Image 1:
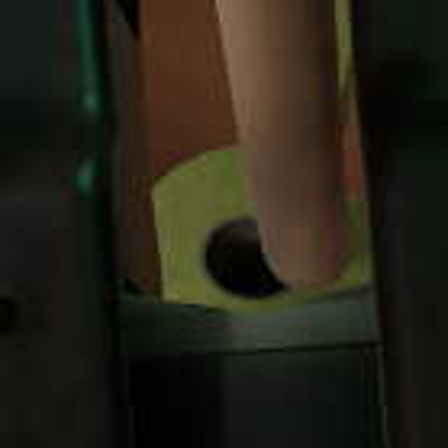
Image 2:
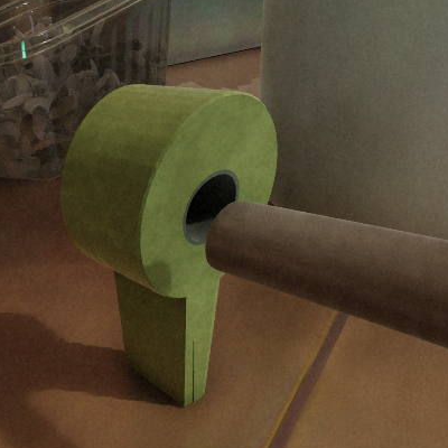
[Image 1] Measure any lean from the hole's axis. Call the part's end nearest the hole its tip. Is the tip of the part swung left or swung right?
It's swung right.
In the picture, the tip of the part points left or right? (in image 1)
right
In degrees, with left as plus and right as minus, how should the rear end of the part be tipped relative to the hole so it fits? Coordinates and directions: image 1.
-4°
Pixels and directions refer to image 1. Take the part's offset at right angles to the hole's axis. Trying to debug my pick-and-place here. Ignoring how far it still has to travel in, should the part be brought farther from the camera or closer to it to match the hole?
Farther
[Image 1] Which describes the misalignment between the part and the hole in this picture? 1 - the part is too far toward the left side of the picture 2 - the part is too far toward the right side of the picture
2
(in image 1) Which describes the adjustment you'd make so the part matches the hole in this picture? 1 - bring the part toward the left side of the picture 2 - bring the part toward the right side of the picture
1
